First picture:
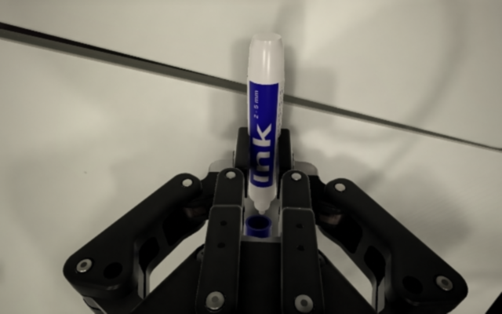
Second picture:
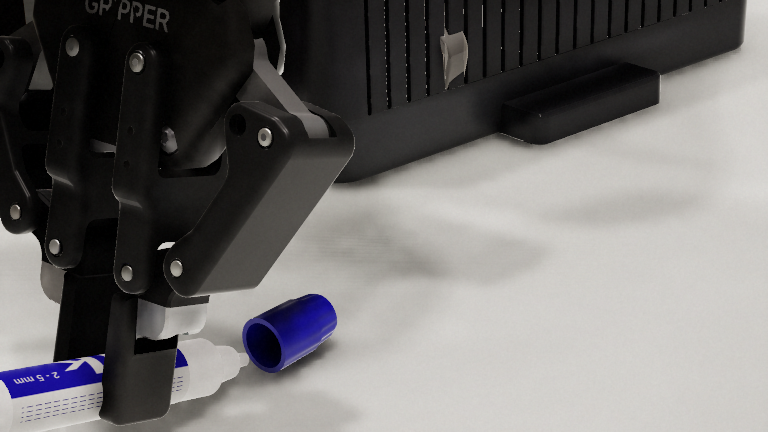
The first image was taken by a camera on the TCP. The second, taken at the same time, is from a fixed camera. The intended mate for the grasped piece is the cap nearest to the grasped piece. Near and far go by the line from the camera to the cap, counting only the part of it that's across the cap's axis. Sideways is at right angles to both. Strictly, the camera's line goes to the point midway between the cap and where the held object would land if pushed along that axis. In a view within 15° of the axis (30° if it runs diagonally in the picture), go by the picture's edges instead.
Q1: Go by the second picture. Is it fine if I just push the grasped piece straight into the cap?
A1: No. Swing the grasped piece's rear end 12.5 deg toward the bottom of the picture and 9.5 deg to the far side, pivoting on its leading end. Shift the grasped piece 3.2 mm to the near side. Then guide it straight in.
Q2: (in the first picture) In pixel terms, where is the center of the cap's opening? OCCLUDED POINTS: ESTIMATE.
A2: [258, 222]
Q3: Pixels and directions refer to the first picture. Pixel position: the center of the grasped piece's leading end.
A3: [261, 212]
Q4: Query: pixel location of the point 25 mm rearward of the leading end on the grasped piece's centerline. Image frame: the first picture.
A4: [262, 186]
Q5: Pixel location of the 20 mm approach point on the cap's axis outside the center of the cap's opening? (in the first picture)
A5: [259, 197]
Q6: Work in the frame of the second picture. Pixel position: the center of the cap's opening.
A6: [263, 345]
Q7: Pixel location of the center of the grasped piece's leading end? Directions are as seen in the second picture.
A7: [244, 359]
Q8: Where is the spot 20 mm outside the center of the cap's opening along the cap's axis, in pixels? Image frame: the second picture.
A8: [218, 370]
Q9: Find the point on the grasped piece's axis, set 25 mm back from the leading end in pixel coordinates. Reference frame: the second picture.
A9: [187, 370]
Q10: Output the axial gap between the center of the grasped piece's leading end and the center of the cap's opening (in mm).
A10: 6.6
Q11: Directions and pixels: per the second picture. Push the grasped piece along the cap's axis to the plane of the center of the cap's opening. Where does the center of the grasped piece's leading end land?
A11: [259, 350]
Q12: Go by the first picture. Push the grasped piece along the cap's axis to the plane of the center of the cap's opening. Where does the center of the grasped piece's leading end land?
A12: [261, 220]
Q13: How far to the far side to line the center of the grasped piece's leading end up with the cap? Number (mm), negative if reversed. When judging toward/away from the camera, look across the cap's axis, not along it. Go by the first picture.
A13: -2.5
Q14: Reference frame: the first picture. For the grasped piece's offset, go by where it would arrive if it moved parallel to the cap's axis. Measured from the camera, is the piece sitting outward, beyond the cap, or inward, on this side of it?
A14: Outward
